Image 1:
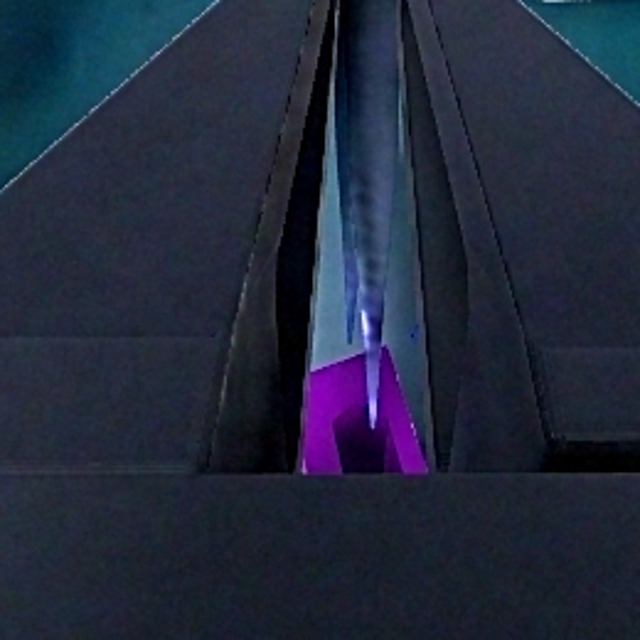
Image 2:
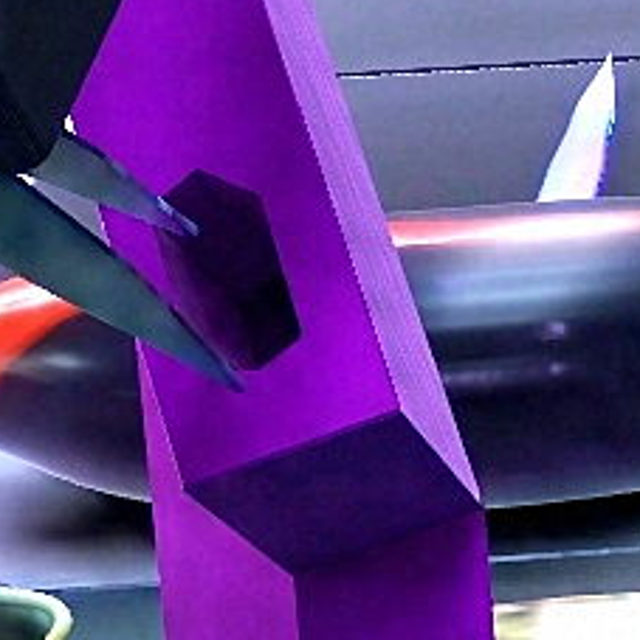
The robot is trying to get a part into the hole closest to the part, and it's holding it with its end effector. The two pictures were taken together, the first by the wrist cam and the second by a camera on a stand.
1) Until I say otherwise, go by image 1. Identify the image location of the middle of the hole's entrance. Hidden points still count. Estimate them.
(370, 465)
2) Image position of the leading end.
(360, 382)
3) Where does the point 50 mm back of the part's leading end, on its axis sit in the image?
(365, 126)
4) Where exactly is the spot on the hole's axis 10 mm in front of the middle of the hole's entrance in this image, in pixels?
(372, 425)
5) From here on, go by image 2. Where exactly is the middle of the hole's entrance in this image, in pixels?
(223, 269)
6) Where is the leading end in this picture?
(218, 309)
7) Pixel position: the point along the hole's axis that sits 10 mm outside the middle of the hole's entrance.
(196, 239)
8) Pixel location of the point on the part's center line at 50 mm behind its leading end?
(56, 207)
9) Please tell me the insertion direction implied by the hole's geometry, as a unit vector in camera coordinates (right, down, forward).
[0.23, 0.33, 0.92]
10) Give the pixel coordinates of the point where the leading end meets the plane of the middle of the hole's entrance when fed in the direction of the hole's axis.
(245, 338)
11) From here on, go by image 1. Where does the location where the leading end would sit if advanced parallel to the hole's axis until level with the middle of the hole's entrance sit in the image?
(359, 422)
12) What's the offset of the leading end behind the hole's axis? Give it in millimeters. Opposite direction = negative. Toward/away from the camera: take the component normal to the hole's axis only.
5.9
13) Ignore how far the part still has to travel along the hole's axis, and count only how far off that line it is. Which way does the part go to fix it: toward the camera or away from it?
Toward the camera, 5.9 mm.
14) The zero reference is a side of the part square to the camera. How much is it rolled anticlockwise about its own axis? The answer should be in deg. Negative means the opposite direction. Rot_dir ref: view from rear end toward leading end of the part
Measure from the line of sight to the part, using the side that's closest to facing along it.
18
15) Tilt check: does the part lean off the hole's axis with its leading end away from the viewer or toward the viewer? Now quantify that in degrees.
toward, 6°
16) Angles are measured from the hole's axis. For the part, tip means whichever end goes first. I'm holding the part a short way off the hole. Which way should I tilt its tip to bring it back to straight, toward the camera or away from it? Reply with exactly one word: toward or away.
away
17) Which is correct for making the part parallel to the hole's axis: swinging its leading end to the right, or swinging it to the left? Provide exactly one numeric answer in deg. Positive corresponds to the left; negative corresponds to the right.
1
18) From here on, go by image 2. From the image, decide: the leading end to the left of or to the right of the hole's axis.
right
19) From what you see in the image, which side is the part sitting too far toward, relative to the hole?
The right
